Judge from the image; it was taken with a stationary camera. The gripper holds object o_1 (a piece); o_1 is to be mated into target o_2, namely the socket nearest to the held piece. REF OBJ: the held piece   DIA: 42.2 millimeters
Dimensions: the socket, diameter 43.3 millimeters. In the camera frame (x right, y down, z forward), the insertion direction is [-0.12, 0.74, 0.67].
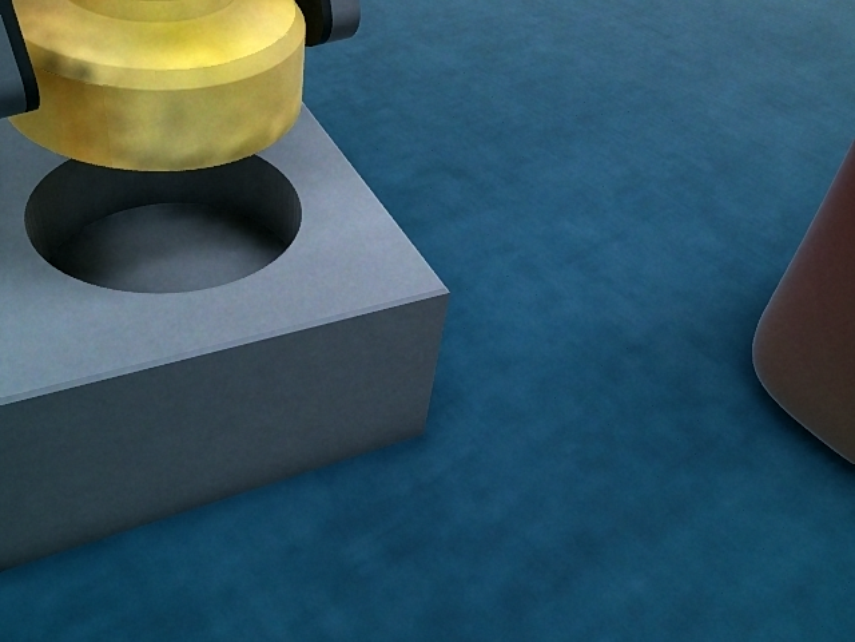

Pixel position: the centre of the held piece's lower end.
x=157, y=93
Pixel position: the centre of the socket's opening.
x=168, y=206
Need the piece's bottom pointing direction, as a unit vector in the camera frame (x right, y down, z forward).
[-0.16, 0.70, 0.69]
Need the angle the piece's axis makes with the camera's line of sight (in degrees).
59
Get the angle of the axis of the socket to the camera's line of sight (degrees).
55
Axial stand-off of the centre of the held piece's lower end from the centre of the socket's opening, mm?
20.3 mm
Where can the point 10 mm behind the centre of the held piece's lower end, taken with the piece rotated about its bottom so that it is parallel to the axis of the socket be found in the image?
x=151, y=27
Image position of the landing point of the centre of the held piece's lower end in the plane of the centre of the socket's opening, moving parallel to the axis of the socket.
x=168, y=207
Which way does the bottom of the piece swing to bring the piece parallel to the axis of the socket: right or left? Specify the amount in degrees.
1° right
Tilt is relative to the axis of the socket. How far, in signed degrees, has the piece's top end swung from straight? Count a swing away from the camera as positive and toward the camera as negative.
-3°
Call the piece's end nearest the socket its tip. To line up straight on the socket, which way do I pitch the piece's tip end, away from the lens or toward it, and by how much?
Toward the lens, 3°
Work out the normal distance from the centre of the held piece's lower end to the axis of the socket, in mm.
0.3
